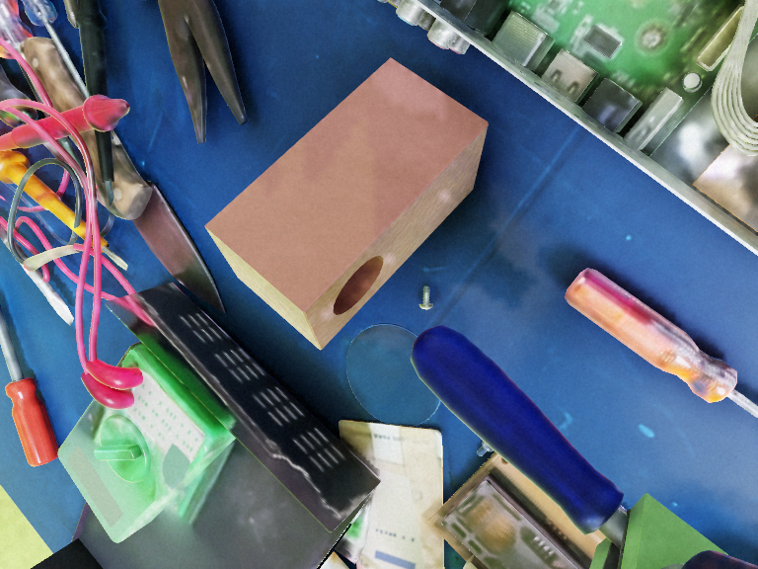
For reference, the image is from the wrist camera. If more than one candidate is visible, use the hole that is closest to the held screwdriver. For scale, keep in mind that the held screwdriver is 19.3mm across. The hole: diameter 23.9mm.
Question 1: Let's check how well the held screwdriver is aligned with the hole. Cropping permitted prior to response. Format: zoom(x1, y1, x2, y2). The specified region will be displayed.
zoom(260, 150, 620, 510)
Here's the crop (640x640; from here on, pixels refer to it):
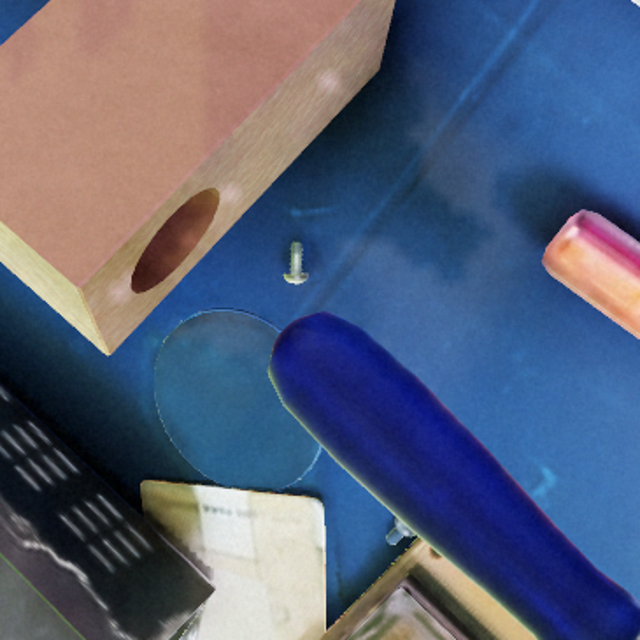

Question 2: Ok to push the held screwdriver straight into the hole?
Not yet. Tilt the held screwdriver's rear end 4.5° up in the image and 7.4° away from the camera, pivoting on its leading end. Then slide it straight in.
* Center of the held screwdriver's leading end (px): (288, 333)
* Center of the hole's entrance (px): (176, 241)
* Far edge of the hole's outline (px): (190, 252)
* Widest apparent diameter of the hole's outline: 133 px
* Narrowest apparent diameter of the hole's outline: 39 px
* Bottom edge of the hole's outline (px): (134, 292)
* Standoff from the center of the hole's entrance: 26 mm
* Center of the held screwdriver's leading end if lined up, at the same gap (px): (288, 333)
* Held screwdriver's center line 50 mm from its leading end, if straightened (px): (527, 529)
